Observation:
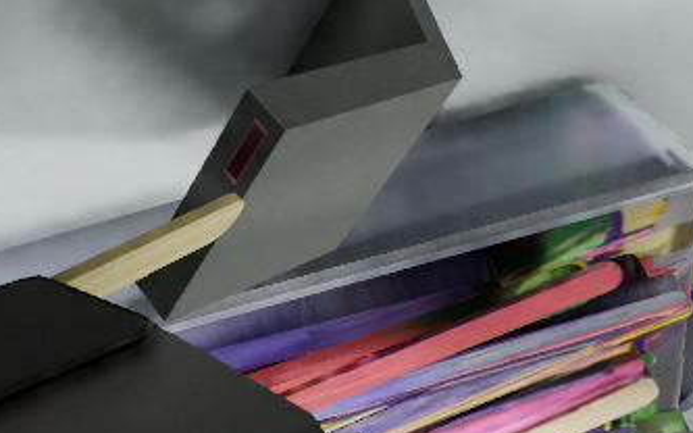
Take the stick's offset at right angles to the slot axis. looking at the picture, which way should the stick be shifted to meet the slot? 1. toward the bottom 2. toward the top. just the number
2
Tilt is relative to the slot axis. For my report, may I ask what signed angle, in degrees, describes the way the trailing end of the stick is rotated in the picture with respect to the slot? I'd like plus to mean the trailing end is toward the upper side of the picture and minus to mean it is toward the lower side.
-4°
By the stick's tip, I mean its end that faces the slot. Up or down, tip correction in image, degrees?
Down 4°
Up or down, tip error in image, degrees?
Up 4°
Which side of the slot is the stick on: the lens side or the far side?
the lens side
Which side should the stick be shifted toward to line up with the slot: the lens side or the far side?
the far side
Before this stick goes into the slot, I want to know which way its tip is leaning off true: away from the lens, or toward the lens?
Away from the lens
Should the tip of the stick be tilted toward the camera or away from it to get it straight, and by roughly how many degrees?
Toward the camera, 2°
